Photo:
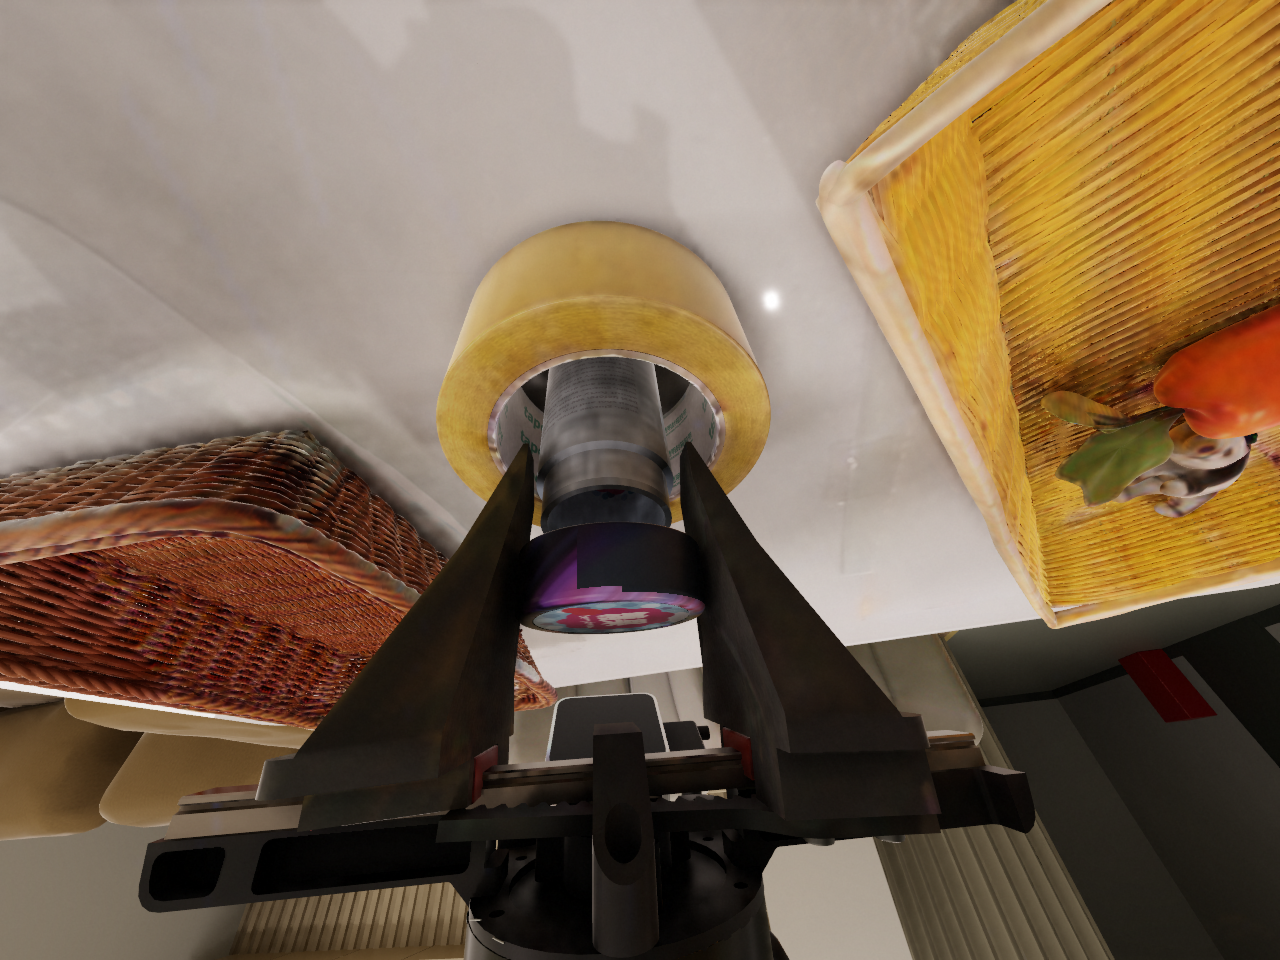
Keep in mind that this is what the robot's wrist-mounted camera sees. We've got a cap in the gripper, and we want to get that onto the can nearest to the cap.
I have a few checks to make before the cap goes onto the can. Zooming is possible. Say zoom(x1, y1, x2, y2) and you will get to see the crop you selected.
zoom(480, 430, 740, 690)
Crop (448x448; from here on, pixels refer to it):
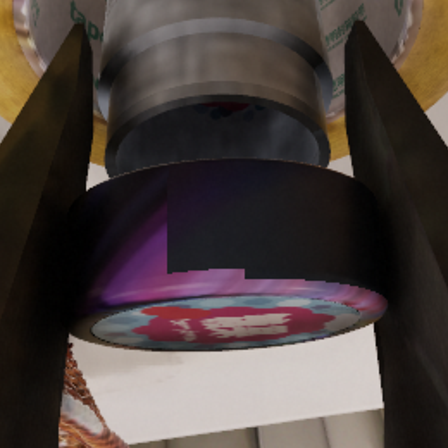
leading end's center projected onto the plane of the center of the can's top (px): [222, 152]
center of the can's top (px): [219, 163]
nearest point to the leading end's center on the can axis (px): [221, 227]

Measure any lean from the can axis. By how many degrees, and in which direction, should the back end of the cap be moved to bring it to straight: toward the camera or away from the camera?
9.8°, toward the camera

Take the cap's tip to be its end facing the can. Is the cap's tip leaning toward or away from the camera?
It's leaning toward the camera.
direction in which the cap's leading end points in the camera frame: [-0.06, -0.87, 0.48]

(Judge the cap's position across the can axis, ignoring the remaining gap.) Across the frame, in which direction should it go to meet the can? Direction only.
left

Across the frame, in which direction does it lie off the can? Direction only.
right

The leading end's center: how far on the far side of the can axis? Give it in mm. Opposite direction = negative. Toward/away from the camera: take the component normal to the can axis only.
-3.6
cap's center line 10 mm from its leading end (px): [226, 278]
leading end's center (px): [225, 217]
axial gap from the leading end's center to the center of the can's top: 12.6 mm
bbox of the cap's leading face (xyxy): [67, 156, 376, 258]
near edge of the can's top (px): [216, 93]
